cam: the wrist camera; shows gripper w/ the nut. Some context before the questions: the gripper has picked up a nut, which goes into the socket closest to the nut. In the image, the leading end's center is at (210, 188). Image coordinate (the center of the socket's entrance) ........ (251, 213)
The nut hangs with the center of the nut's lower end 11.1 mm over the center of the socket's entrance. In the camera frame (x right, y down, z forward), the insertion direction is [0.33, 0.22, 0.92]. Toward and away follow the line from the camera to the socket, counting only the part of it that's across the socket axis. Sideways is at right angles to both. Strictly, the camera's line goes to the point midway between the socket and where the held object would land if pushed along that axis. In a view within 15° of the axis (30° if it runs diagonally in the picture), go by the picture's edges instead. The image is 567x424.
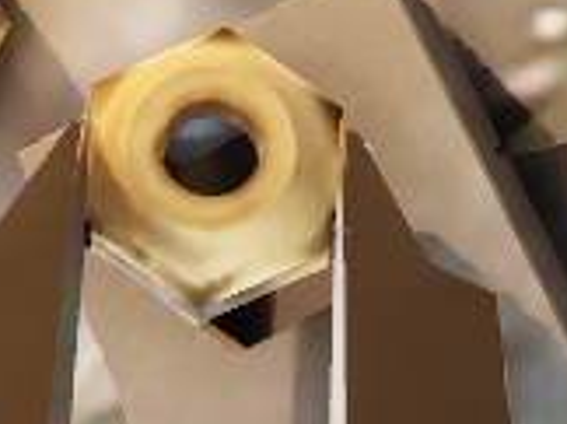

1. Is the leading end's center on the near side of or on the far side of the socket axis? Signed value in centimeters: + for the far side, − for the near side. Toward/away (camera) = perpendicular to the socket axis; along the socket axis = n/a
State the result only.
0.05
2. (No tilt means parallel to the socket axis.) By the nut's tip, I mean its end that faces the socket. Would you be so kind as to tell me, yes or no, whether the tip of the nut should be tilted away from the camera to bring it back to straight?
No
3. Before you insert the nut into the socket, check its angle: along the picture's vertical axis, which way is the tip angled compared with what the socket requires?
Down
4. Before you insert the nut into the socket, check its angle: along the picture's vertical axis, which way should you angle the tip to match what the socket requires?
Up
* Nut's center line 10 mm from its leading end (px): (210, 166)
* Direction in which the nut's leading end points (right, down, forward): [-0.03, 0.21, 0.98]
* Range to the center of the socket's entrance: 22.3 cm
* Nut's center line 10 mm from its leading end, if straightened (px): (173, 166)
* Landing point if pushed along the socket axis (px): (248, 210)
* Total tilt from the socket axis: 20.9°
